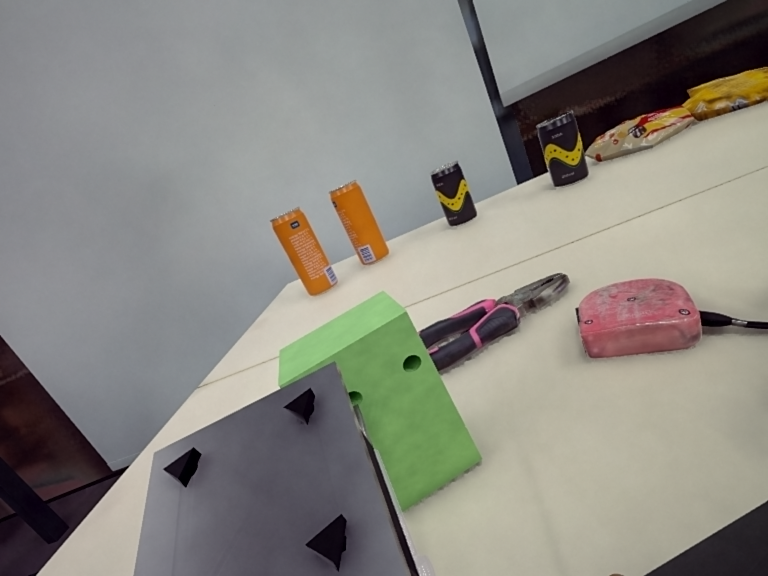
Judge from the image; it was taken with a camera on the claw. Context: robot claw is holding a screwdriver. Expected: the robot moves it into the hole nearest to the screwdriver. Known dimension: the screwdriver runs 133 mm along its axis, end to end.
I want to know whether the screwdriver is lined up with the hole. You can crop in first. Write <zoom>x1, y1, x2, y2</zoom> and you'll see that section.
<zoom>290, 370, 390, 470</zoom>
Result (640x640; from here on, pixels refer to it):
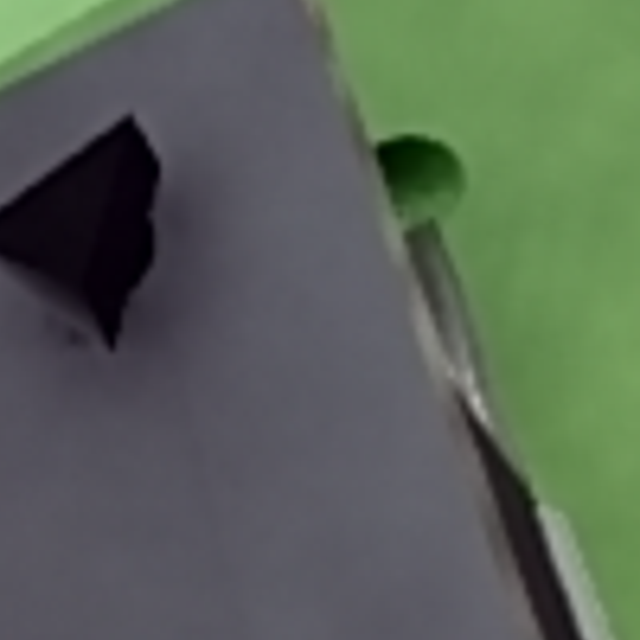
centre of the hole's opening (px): (401, 192)
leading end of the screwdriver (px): (412, 229)
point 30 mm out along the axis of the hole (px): (495, 457)
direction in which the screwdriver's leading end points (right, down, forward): [-0.34, -0.53, 0.78]
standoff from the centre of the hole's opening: 5 mm
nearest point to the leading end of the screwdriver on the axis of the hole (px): (414, 228)
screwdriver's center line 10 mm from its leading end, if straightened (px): (441, 311)
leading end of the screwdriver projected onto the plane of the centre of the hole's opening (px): (400, 193)
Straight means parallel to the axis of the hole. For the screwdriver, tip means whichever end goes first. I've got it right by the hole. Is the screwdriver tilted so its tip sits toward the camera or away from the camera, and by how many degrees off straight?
Tip toward the camera, 22°
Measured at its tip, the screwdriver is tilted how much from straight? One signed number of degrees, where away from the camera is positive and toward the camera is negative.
-22°
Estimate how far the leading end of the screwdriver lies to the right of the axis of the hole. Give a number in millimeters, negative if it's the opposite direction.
0
